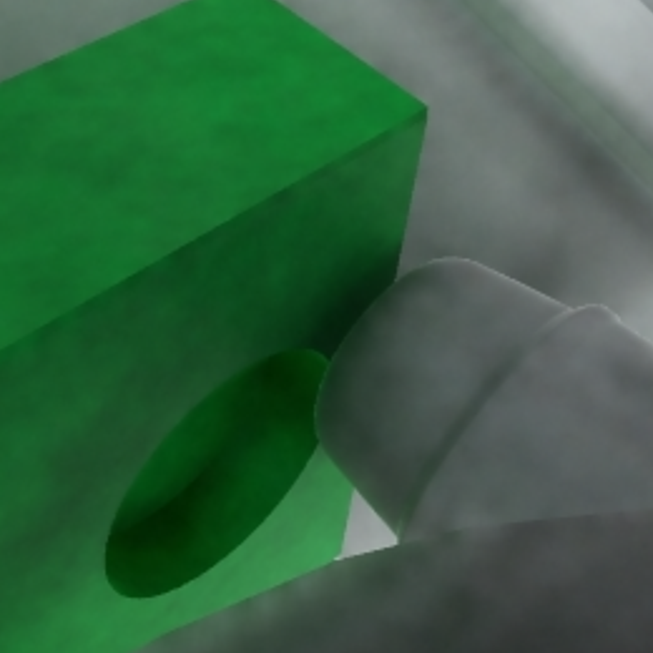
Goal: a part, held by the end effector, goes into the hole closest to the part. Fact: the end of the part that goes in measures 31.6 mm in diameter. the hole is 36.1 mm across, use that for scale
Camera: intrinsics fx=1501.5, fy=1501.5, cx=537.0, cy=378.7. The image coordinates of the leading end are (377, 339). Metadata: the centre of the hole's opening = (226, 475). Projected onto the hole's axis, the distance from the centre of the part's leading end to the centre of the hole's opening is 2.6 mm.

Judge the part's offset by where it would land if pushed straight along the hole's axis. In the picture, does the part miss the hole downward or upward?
It misses upward in the picture.

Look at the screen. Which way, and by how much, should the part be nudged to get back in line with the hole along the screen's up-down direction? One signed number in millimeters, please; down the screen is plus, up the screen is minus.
+24 mm

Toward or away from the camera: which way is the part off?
Away from the camera

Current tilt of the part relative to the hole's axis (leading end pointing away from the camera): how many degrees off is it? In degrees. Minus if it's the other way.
-5
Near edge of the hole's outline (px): (163, 439)
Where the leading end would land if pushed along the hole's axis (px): (361, 327)
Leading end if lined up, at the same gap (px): (241, 488)
